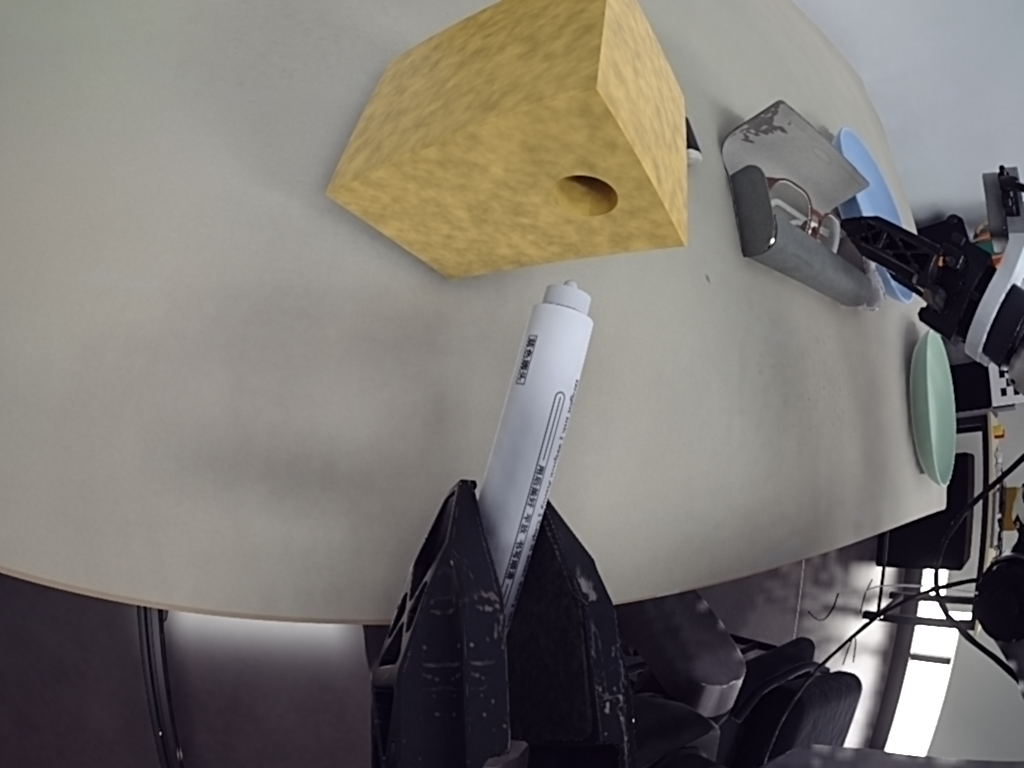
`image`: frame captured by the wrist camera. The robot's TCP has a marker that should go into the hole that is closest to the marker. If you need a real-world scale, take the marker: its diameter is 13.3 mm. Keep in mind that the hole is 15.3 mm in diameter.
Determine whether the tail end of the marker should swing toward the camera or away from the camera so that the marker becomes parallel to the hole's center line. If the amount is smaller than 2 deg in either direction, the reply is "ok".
toward
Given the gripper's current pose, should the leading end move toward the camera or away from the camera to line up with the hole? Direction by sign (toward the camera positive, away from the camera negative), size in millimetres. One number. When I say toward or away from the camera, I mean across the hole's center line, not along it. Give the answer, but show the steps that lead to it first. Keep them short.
Leading end at [571, 280], hole at [584, 196]
Gap along the axis ≈ 20.3 mm
Pushed straight in, it lands at [582, 204]
Its miss has a component of 8.0 px away from the camera
Scale that way ≈ 2.57 px/mm
Offset = 8.0 / 2.57 = 3.1 mm
Answer: 3.1
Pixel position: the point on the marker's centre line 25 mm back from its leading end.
[541, 393]
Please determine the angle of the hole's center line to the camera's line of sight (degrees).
52
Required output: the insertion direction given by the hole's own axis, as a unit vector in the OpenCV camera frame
[0.18, -0.95, 0.24]
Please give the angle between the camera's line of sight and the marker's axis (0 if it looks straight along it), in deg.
70
